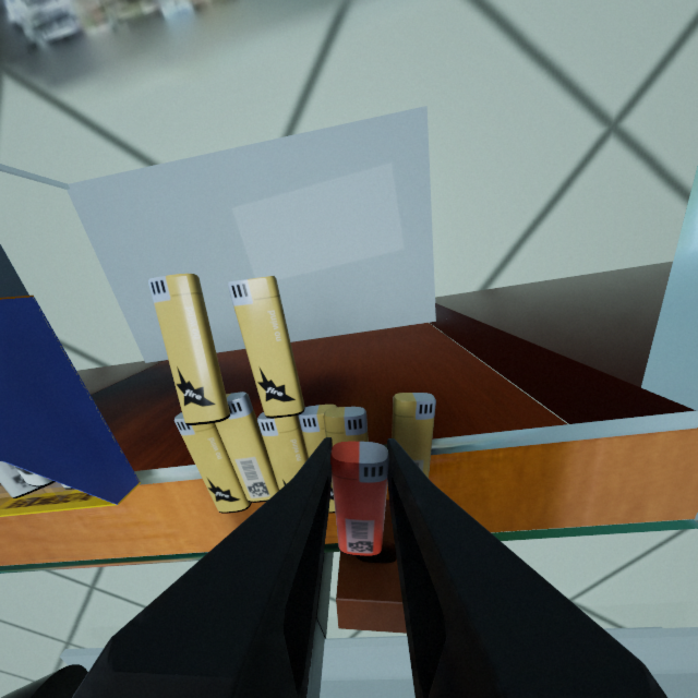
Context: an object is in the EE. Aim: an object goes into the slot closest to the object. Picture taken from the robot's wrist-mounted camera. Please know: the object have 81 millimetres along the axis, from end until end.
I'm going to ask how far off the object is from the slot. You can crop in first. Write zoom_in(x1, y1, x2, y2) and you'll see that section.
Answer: zoom_in(210, 330, 470, 590)
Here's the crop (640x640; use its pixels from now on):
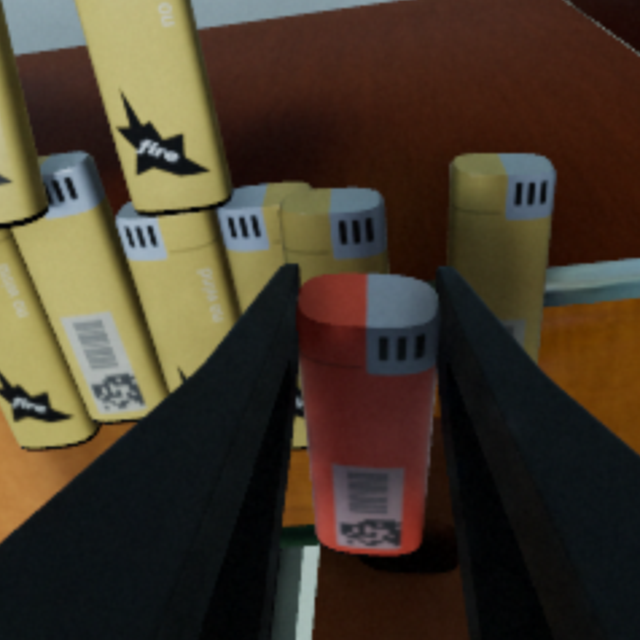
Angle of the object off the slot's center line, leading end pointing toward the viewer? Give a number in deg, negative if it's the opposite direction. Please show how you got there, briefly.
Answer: If it were straight, the object would be seen about 32° from end-on
It's seen about 22° from end-on
Its back end leans 32 - 22 = 10° toward the viewer, so its leading end points away from the viewer
Answer: -10
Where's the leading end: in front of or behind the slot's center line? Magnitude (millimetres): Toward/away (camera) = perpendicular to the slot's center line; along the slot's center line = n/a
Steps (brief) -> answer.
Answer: Leading end at [369, 528], slot at [408, 543]
Gap along the axis ≈ 10.0 mm
Pushed straight in, it lands at [370, 556]
Its miss has a component of 14.3 px toward the viewer
Scale that way ≈ 4.71 px/mm
Offset = 14.3 / 4.71 = 3.0 mm
Answer: 3.0 mm in front
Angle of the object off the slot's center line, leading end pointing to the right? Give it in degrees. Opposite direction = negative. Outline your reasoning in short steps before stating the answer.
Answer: Leading end at [369, 528]
50 mm back along its center line: [368, 404]
If it were straight, that would be at [363, 362]
The difference has a component of 5.6 px to the right
At about 4.98 px/mm, that's 5.6 / 4.98 = 1.1 mm
Its back end leans asin(1.1 / 50) = 1° that way, so its leading end points to the left
Answer: -1
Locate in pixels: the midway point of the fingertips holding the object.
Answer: [367, 292]
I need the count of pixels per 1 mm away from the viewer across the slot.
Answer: 4.6
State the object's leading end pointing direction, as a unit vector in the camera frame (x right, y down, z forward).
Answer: [0.03, 0.88, 0.48]
